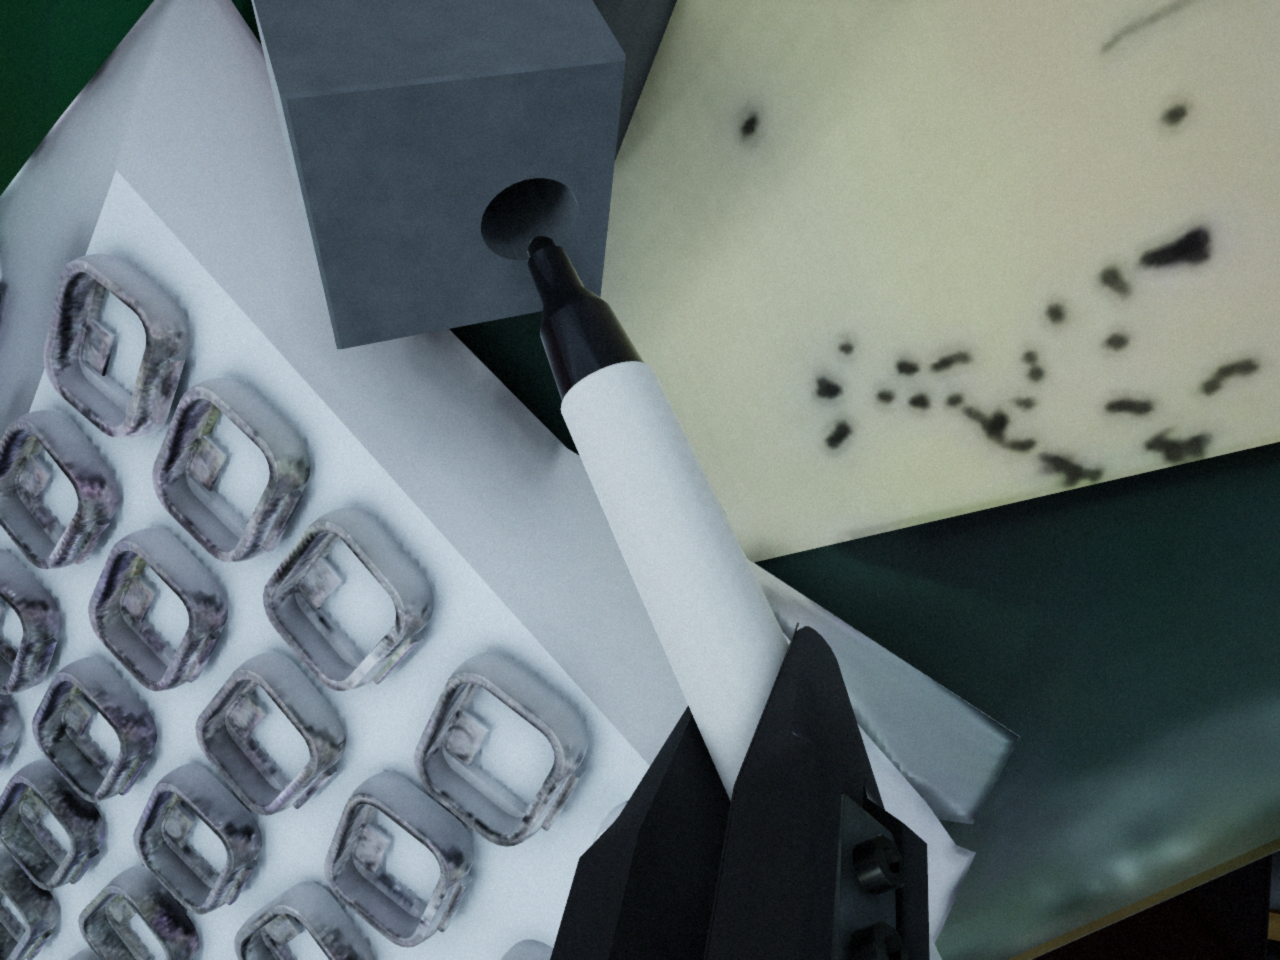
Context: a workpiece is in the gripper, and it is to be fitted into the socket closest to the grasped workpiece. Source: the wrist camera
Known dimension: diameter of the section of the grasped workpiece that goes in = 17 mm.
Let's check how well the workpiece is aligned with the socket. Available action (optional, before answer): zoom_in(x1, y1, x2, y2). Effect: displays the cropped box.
zoom_in(370, 50, 940, 620)
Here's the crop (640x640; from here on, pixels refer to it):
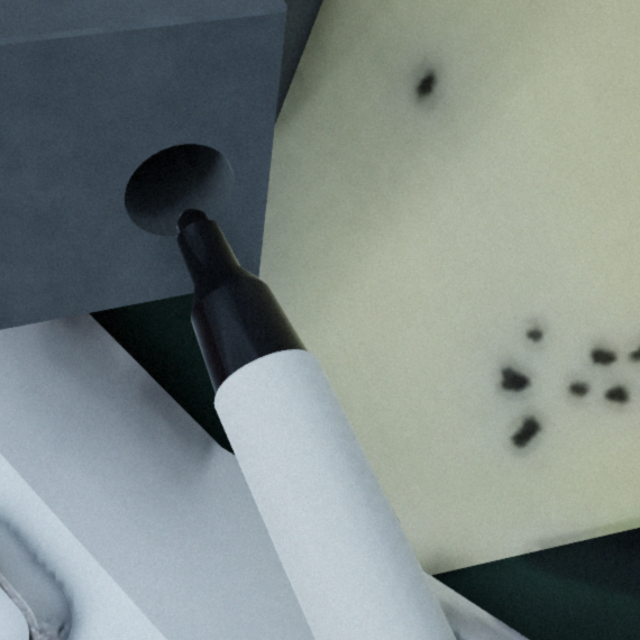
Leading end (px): [187, 212]
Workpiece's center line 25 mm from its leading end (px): [246, 340]
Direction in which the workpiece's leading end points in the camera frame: [-0.39, -0.86, 0.33]
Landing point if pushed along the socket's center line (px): [171, 177]

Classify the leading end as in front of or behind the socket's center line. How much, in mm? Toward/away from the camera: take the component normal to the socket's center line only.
4 mm in front

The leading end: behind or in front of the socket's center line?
In front

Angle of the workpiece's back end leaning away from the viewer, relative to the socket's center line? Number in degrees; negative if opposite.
10.8

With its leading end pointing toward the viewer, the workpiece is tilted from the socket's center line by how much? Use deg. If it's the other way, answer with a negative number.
10.8
